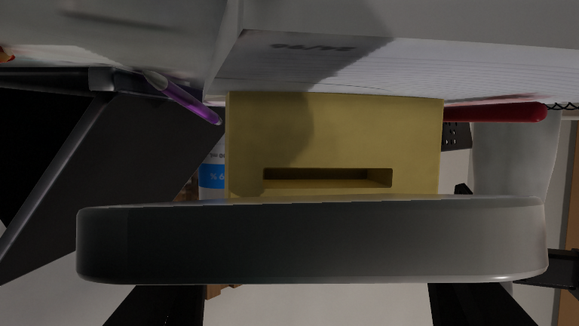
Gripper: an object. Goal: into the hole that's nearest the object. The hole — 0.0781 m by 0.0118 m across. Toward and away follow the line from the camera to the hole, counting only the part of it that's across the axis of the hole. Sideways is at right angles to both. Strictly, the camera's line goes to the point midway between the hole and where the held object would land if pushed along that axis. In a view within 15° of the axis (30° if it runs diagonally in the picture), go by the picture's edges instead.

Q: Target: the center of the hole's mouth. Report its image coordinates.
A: [330, 178]

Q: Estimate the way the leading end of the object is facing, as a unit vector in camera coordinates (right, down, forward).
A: [0.09, 0.08, 0.99]

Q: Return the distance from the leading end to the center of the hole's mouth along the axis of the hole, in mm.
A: 11.4

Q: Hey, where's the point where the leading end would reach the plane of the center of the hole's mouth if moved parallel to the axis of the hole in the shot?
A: [309, 201]

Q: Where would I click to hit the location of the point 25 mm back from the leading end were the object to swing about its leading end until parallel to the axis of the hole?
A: [330, 216]

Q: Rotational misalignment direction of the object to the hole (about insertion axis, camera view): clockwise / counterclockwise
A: counterclockwise

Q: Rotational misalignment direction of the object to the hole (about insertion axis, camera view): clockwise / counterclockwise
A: counterclockwise

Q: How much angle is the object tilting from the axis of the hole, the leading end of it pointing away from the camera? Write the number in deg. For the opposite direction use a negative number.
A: 20.2

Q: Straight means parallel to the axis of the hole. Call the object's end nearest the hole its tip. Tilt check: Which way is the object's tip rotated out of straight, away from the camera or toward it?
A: The tip is rotated 20.2° away from the camera.

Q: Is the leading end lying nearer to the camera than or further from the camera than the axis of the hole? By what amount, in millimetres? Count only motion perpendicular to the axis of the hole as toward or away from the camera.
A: 3.7 mm nearer

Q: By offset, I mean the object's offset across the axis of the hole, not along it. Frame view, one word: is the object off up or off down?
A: down

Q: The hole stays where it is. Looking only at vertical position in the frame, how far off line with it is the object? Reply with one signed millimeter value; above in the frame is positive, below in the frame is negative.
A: -17.3 mm

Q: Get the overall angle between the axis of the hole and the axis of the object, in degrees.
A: 20.2
